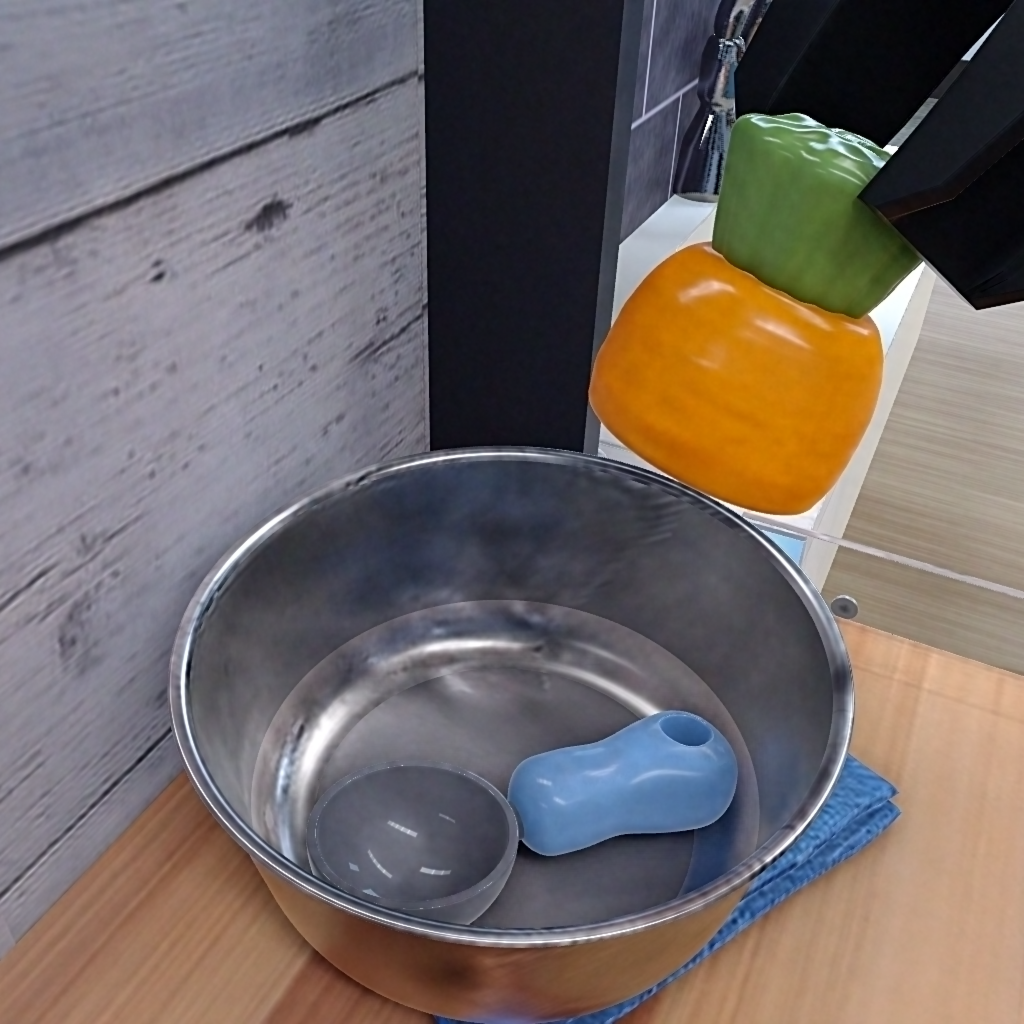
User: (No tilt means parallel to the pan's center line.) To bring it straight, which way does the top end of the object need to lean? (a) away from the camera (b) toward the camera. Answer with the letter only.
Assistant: b

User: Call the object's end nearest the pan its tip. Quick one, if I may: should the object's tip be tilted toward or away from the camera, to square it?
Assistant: Away

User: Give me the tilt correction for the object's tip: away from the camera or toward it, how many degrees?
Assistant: Away from the camera, 12°

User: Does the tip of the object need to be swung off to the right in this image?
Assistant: Yes.

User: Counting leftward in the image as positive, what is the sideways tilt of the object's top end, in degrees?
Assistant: -19°

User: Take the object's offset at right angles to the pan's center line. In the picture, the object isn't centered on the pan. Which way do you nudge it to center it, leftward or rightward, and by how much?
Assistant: Leftward, 25 mm

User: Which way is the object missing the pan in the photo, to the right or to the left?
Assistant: It's missing it to the right.

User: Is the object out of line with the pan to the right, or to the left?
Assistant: right
